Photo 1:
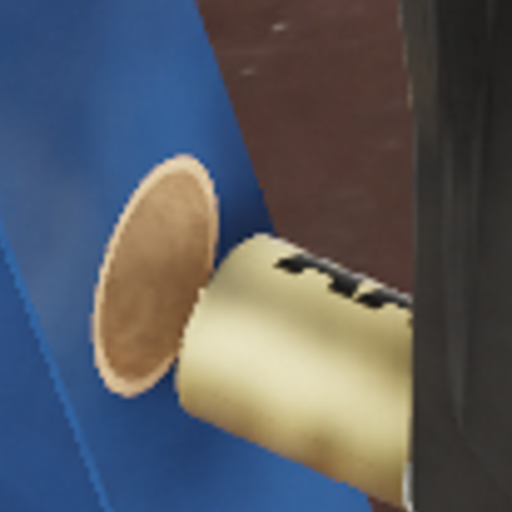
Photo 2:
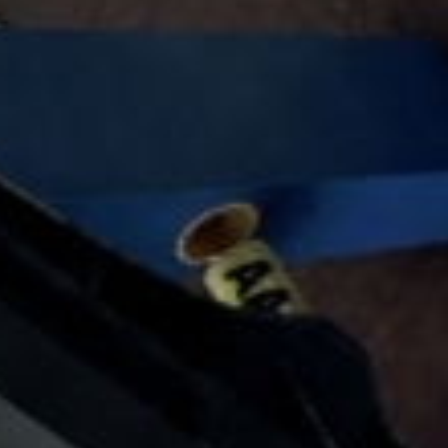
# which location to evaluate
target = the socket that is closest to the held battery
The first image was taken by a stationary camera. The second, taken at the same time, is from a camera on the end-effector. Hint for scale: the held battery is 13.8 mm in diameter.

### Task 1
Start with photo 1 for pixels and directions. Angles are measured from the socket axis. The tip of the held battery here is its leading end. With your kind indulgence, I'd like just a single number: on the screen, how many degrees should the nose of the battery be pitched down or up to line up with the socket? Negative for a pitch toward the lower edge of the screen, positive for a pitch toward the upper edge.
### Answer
-7°
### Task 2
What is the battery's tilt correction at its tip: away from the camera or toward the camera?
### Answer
The tip needs 4° away from the camera.
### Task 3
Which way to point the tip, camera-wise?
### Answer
Away from the camera.
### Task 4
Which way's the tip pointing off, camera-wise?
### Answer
Toward the camera.
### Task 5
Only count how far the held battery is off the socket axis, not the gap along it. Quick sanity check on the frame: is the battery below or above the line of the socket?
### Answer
Below
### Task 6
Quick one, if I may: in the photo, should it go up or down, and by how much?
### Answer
Up, 2 mm
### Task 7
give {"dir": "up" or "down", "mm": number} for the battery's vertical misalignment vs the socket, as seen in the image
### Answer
{"dir": "down", "mm": 2}
